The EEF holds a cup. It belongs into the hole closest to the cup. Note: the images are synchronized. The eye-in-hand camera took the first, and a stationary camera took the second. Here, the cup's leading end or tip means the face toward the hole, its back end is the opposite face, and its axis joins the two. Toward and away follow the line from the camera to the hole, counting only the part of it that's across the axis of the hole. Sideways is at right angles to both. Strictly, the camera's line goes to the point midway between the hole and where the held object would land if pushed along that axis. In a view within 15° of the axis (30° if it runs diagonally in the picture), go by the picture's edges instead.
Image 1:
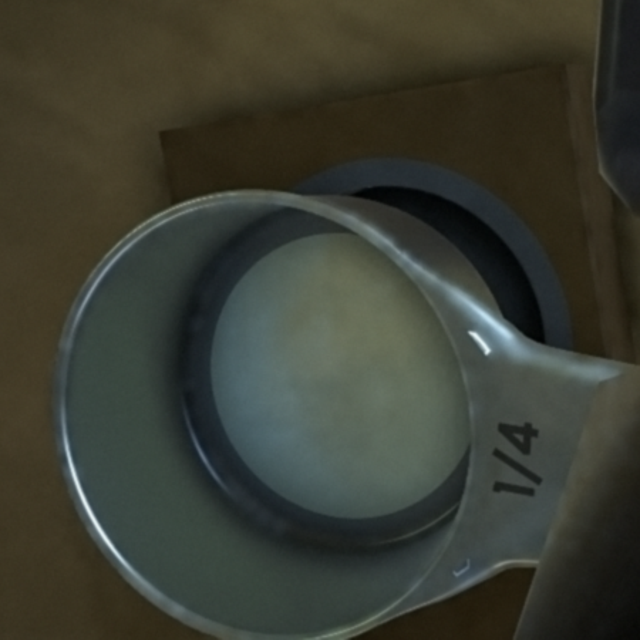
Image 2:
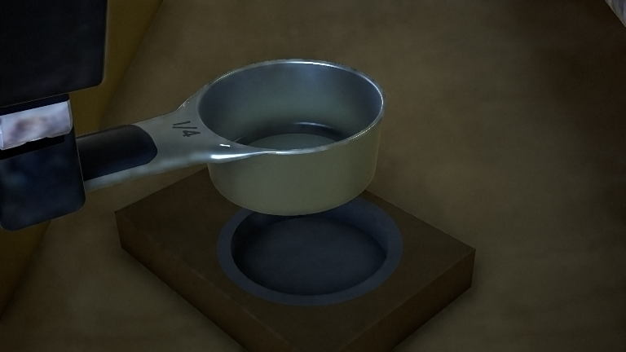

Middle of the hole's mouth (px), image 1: (392, 344)
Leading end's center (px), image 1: (345, 375)
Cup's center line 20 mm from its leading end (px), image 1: (279, 411)
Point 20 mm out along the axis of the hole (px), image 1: (342, 370)
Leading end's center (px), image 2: (292, 169)
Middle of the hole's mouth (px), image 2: (309, 241)
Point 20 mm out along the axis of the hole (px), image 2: (308, 196)
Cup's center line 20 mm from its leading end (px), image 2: (290, 115)
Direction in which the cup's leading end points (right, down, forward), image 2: [0.02, 0.83, 0.56]
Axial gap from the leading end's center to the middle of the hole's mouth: 36 mm
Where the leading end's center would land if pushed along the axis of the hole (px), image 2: (296, 255)
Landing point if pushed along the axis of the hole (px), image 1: (435, 326)
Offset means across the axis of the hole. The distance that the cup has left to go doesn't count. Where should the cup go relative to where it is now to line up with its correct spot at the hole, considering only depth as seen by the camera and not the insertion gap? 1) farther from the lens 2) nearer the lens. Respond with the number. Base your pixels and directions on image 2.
1
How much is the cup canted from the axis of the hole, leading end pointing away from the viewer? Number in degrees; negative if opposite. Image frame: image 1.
0.5
